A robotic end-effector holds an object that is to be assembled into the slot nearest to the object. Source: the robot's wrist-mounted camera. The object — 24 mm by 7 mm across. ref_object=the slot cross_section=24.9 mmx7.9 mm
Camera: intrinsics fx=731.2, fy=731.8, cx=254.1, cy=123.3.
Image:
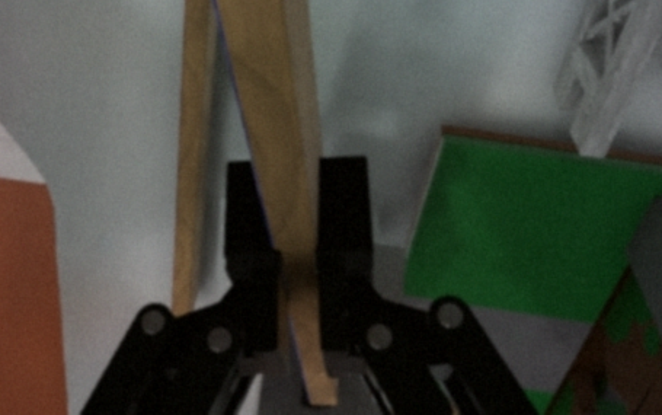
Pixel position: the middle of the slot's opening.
(320, 358)
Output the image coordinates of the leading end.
(324, 356)
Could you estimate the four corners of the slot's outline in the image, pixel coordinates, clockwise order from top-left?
(311, 309), (339, 313), (330, 410), (300, 406)
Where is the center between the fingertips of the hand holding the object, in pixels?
(299, 166)
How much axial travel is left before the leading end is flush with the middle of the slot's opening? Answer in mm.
Can't tell exactly from nearly end-on: about 3 to 25 mm. A side view would settle it.
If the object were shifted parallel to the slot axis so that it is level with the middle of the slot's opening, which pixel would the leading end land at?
(320, 359)
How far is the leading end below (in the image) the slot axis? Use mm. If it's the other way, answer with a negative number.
+0.1
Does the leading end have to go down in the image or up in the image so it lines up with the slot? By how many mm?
0.1 mm up
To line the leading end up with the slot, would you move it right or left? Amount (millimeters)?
0.1 mm right
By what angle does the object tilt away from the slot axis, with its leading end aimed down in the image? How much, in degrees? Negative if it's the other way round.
+14
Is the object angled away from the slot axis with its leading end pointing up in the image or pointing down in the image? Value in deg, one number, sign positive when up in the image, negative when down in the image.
-14
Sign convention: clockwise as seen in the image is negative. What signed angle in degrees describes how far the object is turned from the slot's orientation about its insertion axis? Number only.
5
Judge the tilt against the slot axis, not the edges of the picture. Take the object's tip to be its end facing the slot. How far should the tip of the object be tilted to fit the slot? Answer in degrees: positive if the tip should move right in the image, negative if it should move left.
-9°
